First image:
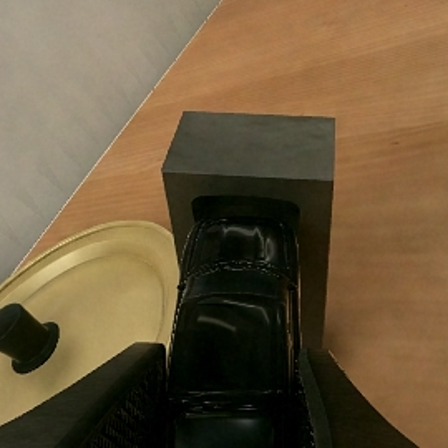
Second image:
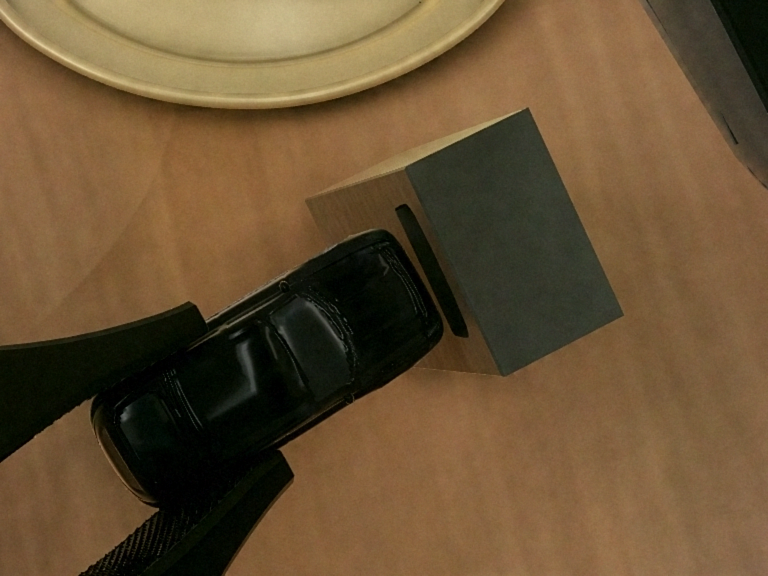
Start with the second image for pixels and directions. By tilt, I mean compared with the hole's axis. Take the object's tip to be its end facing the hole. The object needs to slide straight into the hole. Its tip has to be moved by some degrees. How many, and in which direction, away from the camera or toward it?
7 degrees, away from the camera.

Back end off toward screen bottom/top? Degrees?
Toward screen bottom, 4°

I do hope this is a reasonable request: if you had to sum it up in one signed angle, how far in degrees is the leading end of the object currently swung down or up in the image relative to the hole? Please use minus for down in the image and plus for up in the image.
+4°

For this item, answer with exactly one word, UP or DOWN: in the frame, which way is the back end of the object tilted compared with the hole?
DOWN
